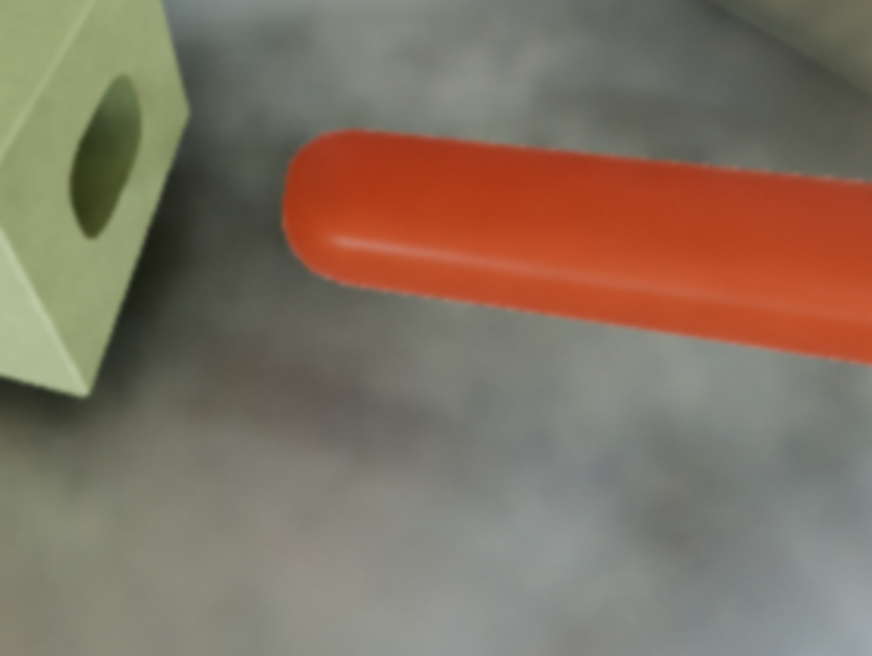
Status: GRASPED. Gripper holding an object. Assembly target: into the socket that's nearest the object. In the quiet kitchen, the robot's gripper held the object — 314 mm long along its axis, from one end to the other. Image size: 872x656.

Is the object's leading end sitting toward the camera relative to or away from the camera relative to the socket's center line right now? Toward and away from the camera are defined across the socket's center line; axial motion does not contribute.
toward
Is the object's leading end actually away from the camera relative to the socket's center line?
no
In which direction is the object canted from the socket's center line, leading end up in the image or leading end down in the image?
up
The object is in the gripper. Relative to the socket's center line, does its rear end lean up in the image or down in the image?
down
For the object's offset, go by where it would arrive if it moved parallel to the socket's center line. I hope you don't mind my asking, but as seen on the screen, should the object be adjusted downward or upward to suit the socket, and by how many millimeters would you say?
Upward, 2.8 mm
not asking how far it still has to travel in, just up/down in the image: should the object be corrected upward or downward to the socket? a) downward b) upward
b
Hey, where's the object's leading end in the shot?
[286, 193]
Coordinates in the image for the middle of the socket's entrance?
[109, 152]
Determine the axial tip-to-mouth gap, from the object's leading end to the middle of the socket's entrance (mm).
20.6 mm
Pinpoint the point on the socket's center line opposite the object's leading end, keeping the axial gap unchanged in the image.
[290, 166]
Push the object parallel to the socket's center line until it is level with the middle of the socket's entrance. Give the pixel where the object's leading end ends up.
[102, 175]
